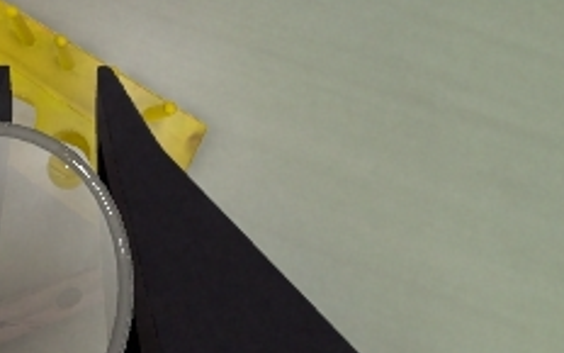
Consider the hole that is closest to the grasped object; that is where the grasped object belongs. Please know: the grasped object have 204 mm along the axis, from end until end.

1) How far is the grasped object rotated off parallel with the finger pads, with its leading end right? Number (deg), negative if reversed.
+1

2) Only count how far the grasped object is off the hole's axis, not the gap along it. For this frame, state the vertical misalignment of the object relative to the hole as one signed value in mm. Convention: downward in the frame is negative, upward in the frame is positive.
-5.4 mm

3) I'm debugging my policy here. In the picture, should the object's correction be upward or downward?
Upward

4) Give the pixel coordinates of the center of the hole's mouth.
[68, 154]

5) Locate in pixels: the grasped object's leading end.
[68, 166]

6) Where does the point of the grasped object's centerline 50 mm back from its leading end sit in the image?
[64, 171]

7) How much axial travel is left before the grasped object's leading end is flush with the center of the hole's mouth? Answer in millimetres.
Unclear from nearly end-on: roughly 0 to 15 mm. A look from the side would settle it.

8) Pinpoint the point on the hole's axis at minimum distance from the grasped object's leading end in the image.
[68, 154]
